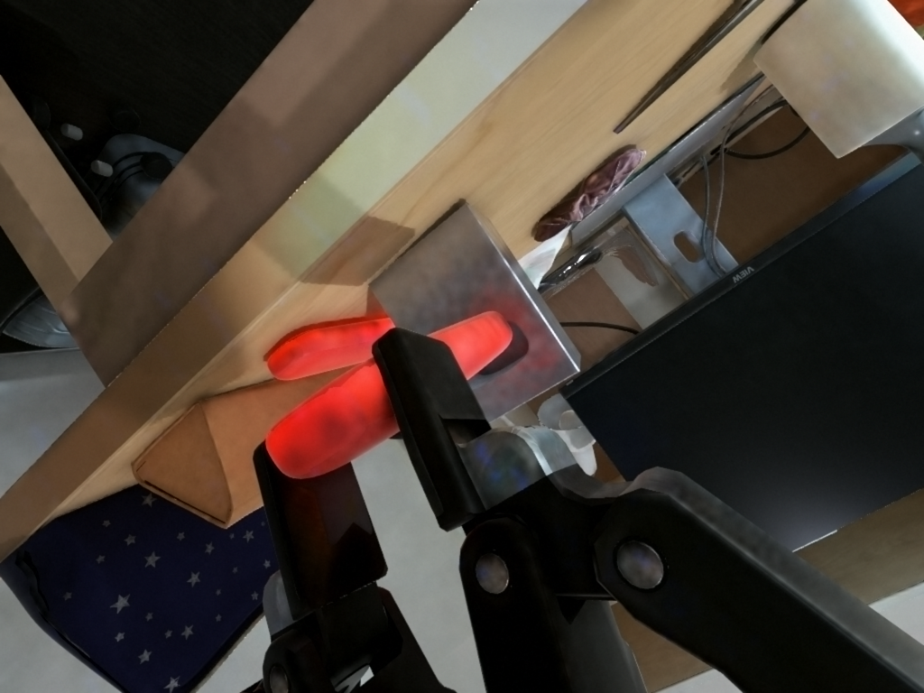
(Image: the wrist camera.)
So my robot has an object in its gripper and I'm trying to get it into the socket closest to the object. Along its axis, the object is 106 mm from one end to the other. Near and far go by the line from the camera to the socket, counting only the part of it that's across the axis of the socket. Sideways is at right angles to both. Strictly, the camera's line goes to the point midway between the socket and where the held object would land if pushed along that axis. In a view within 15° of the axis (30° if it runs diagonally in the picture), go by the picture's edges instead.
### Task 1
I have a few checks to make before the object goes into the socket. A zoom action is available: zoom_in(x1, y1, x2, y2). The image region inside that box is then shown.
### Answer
zoom_in(170, 110, 590, 530)
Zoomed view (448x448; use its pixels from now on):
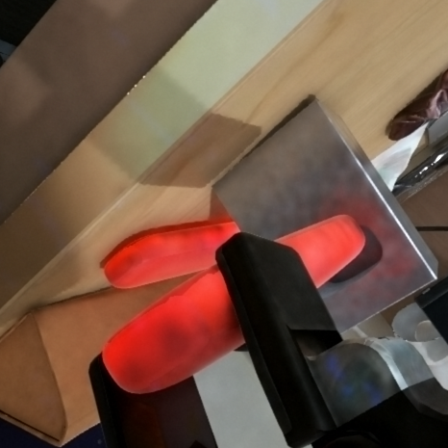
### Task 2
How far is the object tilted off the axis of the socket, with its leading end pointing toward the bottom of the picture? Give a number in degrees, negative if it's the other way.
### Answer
-1.2
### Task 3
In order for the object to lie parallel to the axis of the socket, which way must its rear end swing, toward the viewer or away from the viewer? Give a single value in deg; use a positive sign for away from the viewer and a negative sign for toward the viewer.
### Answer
0.3
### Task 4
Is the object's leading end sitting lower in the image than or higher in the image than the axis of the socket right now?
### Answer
higher
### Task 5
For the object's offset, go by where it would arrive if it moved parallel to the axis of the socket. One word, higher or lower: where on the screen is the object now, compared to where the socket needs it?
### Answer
higher
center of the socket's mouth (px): x=336, y=263
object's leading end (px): x=317, y=254
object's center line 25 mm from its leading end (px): x=299, y=265
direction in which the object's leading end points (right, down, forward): [0.28, -0.15, 0.95]
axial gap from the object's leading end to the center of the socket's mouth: 28.6 mm
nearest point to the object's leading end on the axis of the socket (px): x=320, y=274
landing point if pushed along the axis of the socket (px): x=334, y=246
